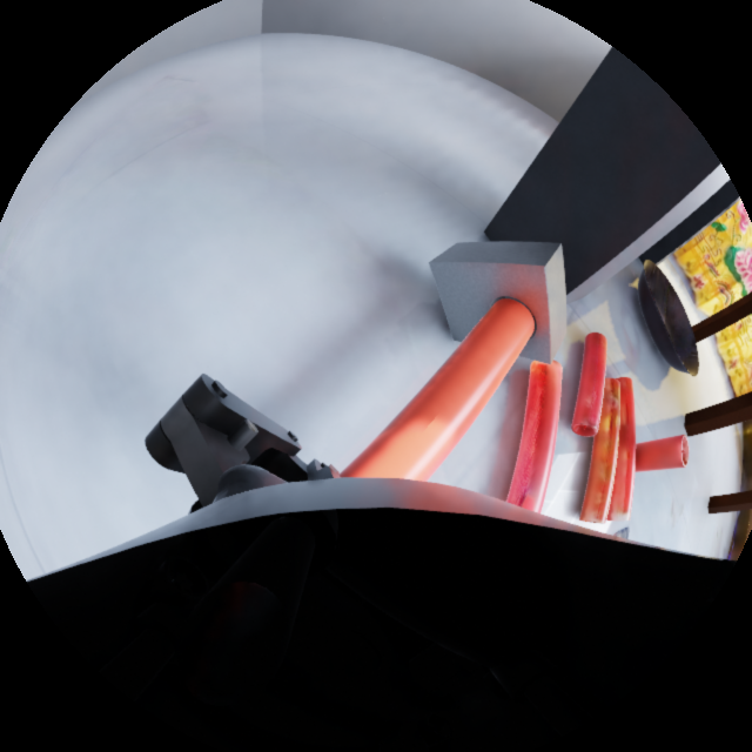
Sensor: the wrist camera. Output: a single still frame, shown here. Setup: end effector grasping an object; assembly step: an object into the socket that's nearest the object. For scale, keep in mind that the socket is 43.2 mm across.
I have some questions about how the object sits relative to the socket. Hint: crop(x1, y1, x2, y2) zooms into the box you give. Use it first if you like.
crop(350, 260, 580, 490)
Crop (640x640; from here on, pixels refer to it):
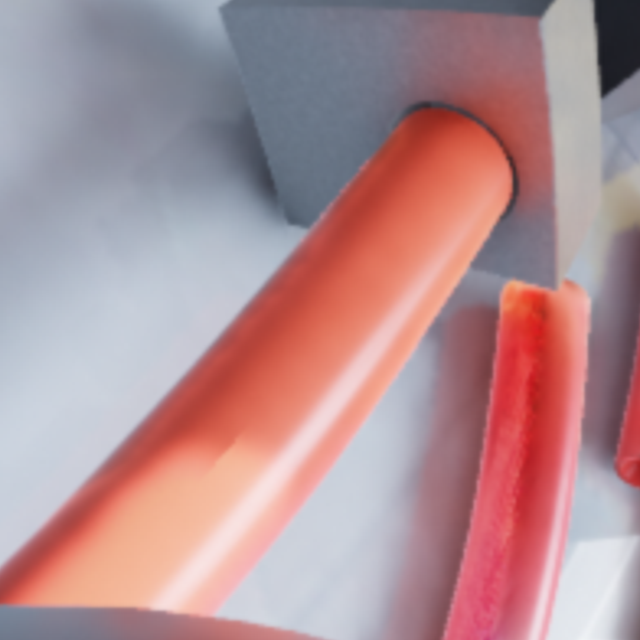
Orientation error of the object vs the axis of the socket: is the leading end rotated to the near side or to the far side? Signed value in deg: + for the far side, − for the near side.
-1
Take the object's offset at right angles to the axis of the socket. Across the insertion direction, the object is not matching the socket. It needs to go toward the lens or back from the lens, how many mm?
Back from the lens, 2.0 mm.
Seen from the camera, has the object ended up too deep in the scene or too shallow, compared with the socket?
Too shallow
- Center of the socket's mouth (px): [450, 167]
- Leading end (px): [452, 164]
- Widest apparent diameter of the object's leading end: 133 px
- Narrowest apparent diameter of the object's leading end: 94 px
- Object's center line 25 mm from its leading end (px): [414, 215]
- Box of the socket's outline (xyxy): [385, 101, 518, 228]
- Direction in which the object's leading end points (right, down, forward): [0.68, -0.65, 0.33]
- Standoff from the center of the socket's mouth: 0.0005 m
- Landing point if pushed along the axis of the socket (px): [453, 164]
